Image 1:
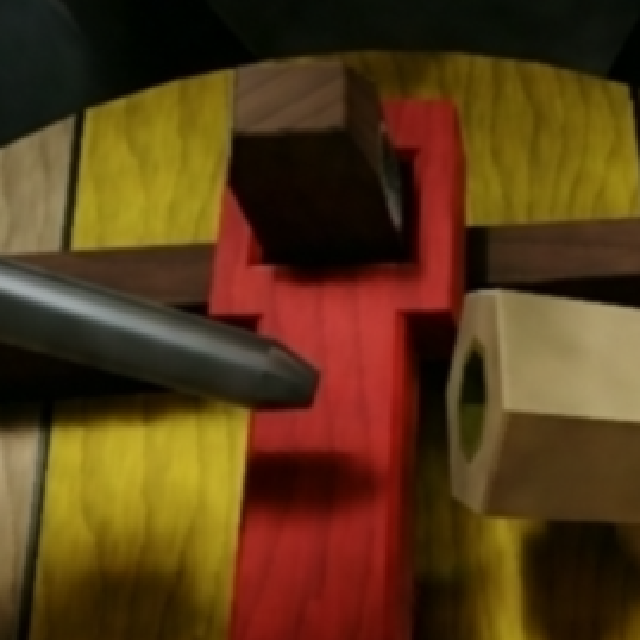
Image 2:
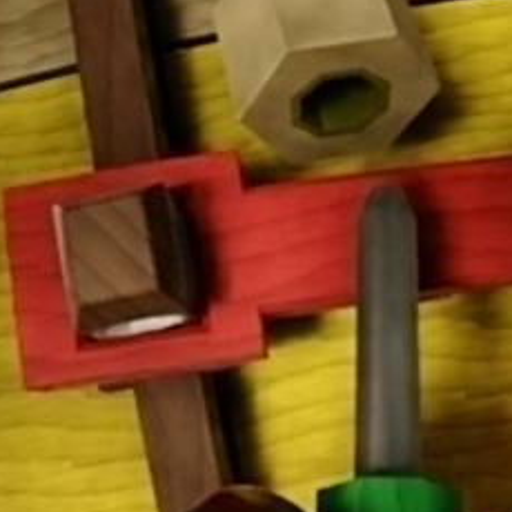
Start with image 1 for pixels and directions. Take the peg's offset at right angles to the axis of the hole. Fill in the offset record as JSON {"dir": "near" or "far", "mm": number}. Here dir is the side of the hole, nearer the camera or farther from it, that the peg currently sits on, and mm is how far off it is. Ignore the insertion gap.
{"dir": "near", "mm": 3}

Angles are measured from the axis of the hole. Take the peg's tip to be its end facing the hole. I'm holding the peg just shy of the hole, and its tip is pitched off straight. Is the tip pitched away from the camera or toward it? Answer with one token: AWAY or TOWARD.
TOWARD

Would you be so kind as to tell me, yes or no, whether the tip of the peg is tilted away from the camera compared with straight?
No

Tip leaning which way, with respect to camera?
Toward the camera.

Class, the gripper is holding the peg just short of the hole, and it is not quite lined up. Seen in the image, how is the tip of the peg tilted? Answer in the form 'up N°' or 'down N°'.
down 11°

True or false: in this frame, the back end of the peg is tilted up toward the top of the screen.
True
